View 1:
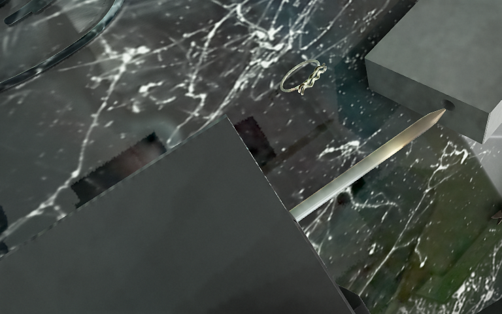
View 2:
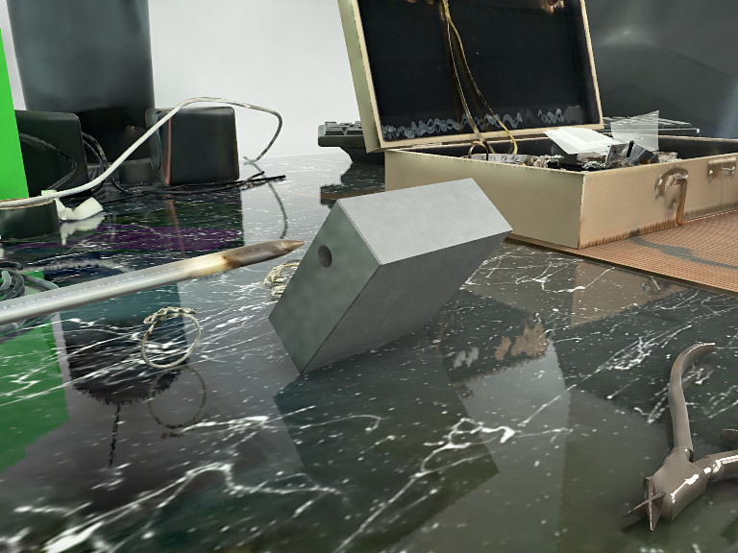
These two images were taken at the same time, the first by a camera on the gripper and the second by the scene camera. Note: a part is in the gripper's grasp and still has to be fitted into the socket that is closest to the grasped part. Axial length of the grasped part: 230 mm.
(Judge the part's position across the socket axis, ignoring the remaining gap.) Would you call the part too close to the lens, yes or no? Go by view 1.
Yes
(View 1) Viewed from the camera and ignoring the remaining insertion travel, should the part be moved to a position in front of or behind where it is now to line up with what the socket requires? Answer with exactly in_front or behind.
behind
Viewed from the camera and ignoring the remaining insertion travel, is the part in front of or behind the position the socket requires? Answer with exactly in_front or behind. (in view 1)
in_front
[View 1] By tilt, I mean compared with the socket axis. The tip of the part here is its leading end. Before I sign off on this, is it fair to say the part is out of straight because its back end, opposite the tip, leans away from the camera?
No
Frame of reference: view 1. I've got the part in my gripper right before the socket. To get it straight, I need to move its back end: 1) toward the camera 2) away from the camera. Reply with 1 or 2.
2
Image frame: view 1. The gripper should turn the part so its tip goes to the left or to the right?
So the tip goes to the left.
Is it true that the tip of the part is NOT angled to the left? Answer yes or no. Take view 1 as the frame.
yes
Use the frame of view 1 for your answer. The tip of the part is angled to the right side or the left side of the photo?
It is angled to the right side.
